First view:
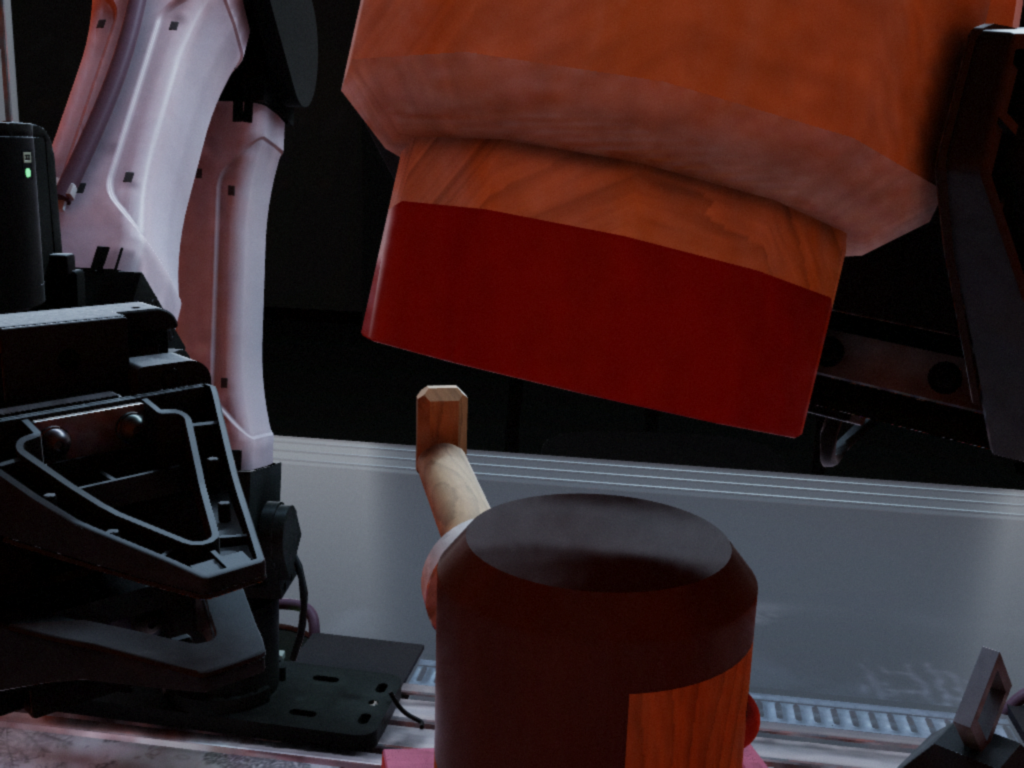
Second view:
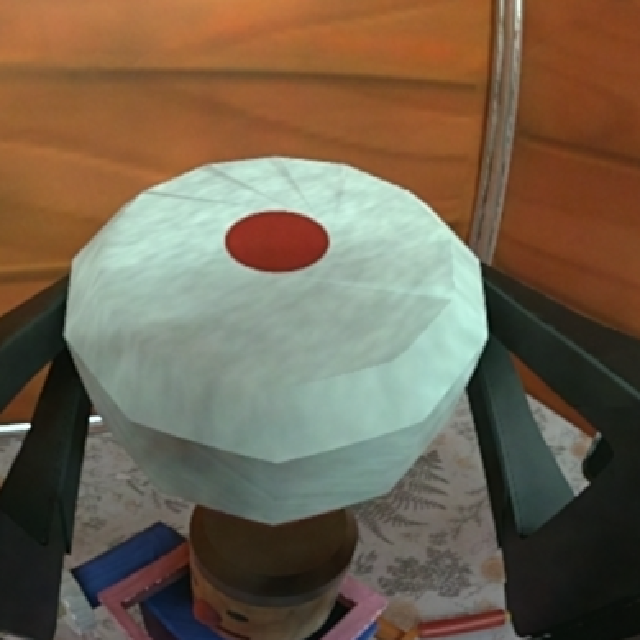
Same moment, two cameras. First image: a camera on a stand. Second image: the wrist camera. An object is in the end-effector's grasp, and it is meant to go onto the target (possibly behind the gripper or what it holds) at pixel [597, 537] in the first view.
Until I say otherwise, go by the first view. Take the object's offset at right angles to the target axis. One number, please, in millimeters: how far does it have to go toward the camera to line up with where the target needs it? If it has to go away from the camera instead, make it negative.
-12 mm
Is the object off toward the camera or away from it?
toward
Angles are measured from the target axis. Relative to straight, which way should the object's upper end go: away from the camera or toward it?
Its upper end should go toward the camera.
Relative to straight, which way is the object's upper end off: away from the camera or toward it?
Its upper end is off away from the camera.
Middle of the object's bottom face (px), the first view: [579, 385]
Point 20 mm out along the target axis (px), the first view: [604, 402]
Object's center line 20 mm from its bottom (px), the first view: [615, 232]
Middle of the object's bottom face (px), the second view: [273, 425]
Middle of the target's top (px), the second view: [275, 517]
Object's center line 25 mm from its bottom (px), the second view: [274, 366]
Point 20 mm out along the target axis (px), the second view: [282, 472]
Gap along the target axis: 25 mm
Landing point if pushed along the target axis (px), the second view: [266, 485]
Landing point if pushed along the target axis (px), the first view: [571, 568]
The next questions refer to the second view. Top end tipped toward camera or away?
toward
